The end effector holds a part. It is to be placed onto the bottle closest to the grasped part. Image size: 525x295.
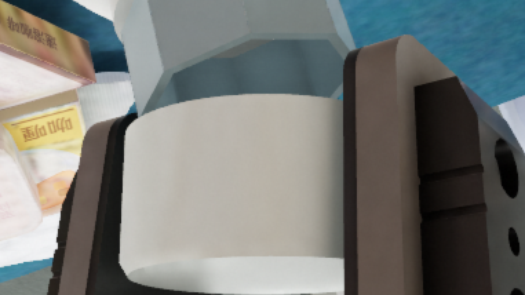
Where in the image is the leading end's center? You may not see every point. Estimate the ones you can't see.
x=265, y=140
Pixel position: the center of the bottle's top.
x=252, y=93
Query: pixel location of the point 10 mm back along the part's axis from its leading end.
x=266, y=217
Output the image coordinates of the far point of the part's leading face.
x=278, y=174
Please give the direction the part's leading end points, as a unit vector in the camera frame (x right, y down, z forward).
[-0.01, -0.93, 0.36]
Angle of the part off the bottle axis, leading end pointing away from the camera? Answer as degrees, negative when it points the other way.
-7
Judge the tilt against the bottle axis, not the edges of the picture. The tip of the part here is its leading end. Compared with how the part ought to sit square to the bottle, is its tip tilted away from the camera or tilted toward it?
Toward it
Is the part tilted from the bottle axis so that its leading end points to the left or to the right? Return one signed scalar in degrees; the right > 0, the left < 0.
15
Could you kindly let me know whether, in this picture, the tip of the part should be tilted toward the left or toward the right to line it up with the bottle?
The tip should be tilted toward the left.
